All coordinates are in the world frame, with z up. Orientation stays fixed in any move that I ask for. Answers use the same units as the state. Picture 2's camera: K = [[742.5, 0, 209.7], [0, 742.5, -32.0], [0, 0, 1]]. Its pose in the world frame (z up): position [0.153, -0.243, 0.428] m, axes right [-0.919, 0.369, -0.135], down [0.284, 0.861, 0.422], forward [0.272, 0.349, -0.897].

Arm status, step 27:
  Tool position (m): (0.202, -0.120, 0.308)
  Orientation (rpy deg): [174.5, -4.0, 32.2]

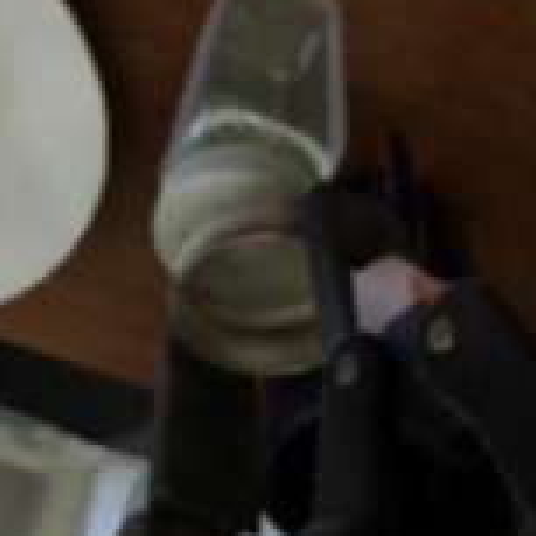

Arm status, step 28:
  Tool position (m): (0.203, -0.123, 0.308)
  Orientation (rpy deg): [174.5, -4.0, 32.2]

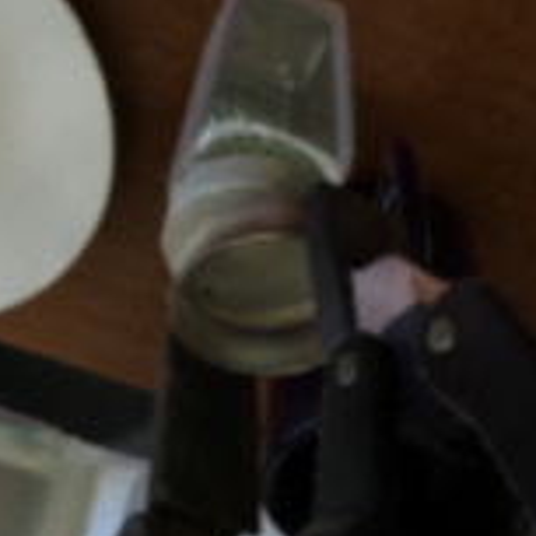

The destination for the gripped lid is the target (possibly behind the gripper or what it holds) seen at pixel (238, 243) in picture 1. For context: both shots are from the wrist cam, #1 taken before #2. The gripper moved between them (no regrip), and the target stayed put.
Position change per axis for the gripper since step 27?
(0.001, -0.003, 0.000)
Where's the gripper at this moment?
(0.203, -0.123, 0.308)
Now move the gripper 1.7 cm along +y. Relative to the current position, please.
(0.000, 0.017, 0.000)
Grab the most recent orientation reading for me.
[174.5, -4.0, 32.2]
